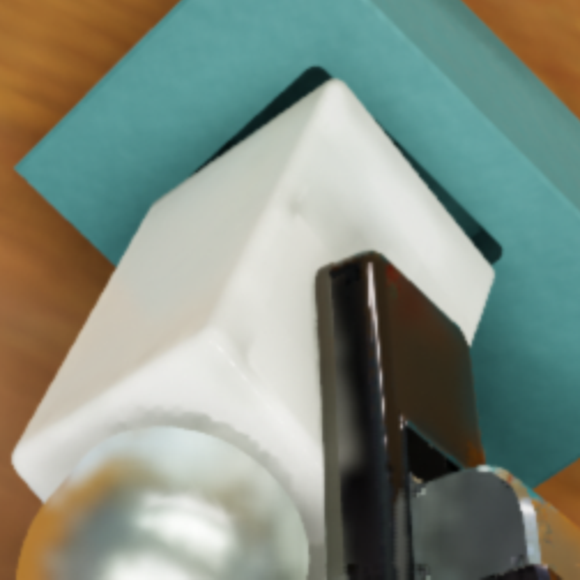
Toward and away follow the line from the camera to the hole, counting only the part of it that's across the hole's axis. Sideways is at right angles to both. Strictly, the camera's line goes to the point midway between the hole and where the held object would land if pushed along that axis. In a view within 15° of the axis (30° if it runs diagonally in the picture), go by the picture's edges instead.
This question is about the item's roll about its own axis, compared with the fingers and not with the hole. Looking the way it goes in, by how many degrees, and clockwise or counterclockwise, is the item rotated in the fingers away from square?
It's rotated 8° counterclockwise away from square.
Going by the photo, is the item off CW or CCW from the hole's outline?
It's off 7° CW.
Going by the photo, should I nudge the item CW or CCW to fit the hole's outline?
Nudge it 7° CCW.
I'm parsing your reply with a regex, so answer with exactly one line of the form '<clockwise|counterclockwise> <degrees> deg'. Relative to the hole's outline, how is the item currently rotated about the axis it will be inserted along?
clockwise 7 deg
